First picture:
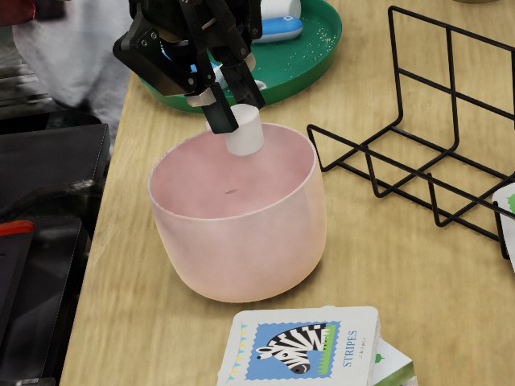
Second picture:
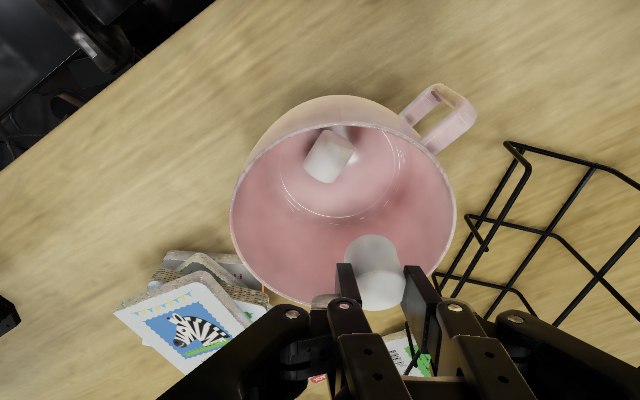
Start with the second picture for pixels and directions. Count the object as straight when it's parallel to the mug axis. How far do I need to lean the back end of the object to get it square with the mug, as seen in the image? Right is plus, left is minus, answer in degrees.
-2°
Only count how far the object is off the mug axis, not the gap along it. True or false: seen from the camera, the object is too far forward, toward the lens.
False
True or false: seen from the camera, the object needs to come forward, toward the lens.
True
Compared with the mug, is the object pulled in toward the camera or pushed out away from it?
Pushed out
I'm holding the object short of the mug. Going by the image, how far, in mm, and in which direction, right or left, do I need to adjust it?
13.5 mm, left
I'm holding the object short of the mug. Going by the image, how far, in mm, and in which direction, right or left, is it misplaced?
13.5 mm, right
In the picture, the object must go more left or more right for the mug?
More left
